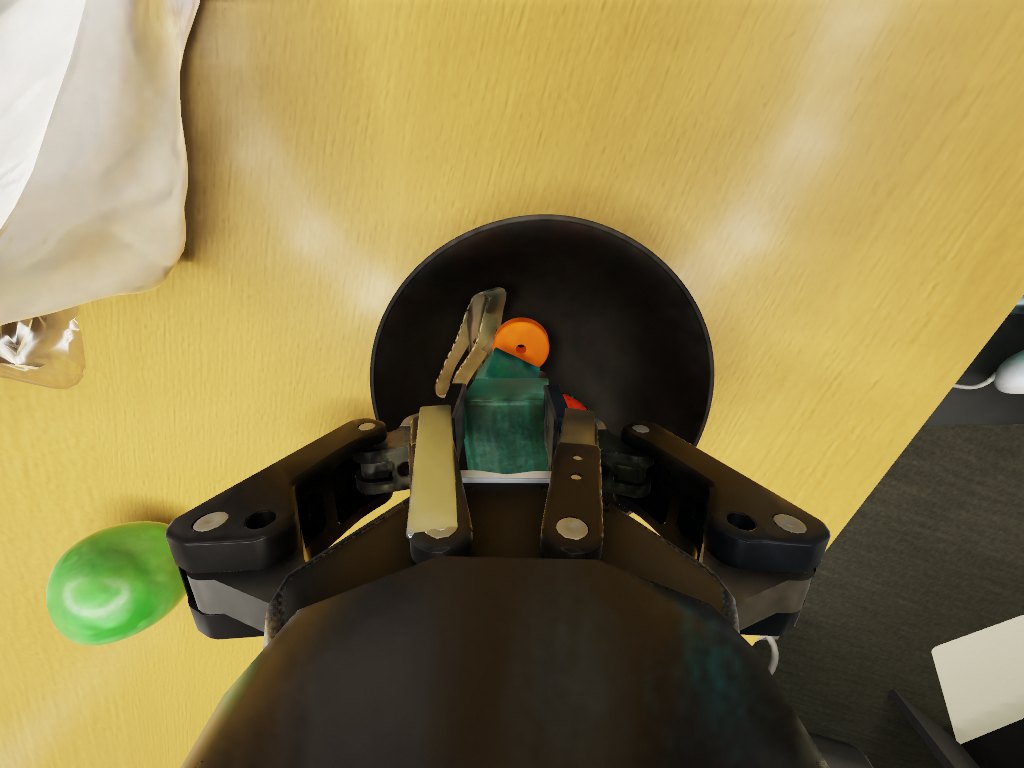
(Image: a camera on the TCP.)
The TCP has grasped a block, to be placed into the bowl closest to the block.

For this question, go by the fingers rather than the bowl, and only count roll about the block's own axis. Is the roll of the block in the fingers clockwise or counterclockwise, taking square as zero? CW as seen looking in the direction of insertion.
Counterclockwise
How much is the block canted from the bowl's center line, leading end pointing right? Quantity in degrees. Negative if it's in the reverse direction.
3
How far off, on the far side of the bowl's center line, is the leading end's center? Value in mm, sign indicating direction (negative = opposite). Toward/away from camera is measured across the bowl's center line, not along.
5.2
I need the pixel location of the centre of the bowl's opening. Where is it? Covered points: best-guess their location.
x=537, y=401
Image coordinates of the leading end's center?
x=514, y=414
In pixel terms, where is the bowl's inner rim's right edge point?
x=708, y=407
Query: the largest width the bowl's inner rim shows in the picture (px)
335
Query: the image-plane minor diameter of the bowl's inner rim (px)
312
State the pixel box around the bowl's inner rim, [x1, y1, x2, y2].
[374, 221, 709, 533]
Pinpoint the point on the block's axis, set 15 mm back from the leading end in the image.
x=511, y=427
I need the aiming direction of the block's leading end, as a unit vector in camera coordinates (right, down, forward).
[0.11, -0.34, 0.93]
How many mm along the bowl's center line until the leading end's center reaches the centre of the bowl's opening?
4.9 mm
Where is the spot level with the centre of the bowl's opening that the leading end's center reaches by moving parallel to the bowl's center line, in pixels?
x=514, y=409
